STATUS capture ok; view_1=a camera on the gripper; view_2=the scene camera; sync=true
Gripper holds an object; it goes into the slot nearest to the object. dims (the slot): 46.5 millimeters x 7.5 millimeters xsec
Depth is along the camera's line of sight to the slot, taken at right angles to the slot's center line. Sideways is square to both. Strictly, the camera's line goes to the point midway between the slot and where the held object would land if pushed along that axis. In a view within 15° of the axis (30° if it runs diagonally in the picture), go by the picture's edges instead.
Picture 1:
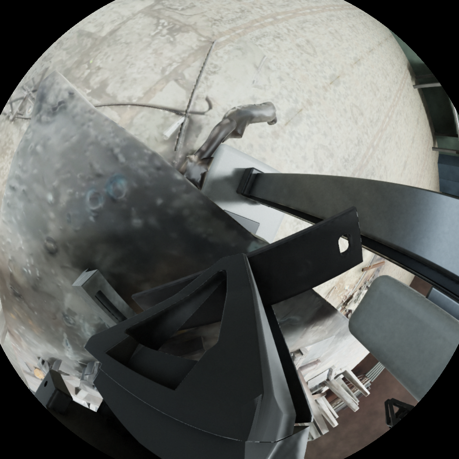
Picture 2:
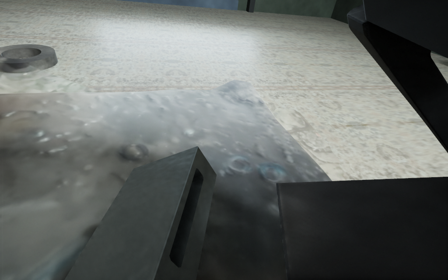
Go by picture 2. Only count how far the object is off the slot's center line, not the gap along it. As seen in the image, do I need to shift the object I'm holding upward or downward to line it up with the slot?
upward
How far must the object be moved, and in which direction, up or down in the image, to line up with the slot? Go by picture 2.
13.9 mm up
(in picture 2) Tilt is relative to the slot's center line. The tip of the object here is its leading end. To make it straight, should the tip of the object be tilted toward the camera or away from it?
The tip should be tilted 14° away from the camera.
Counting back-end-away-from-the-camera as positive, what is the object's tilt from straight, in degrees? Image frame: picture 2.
14 degrees
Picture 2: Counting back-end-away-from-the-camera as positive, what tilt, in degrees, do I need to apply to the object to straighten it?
-14 degrees
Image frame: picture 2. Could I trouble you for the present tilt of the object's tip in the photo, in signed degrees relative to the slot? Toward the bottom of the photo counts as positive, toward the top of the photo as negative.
-11°
